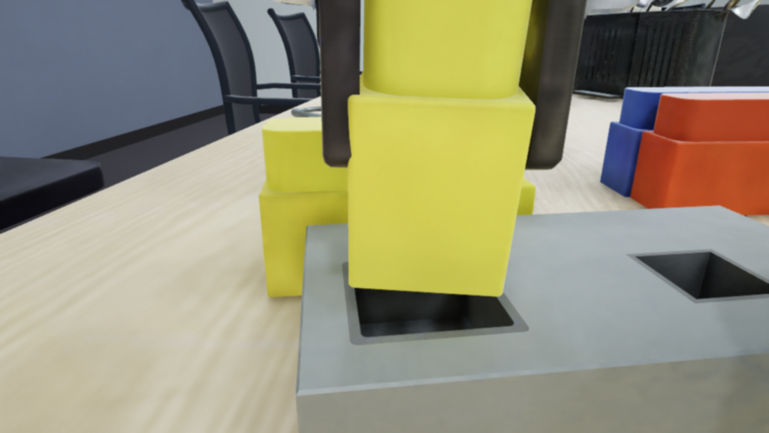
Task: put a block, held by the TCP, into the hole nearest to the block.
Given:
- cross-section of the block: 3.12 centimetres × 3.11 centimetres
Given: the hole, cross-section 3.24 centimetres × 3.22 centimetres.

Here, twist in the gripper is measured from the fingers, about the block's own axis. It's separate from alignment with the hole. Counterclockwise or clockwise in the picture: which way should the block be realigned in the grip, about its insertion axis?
counterclockwise
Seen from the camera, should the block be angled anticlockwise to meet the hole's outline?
Yes
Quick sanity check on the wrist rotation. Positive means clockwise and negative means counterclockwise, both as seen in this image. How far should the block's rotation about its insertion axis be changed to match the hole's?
-11°
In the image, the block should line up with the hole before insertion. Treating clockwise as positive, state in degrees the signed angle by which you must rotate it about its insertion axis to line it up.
-11°
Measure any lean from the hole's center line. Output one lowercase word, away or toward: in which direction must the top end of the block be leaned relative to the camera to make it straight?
away
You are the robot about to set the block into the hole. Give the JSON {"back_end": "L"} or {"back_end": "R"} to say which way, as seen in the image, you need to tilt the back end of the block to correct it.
{"back_end": "L"}
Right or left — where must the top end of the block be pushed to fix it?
It must be pushed to the left.
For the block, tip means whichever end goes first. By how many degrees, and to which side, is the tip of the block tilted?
2° to the left
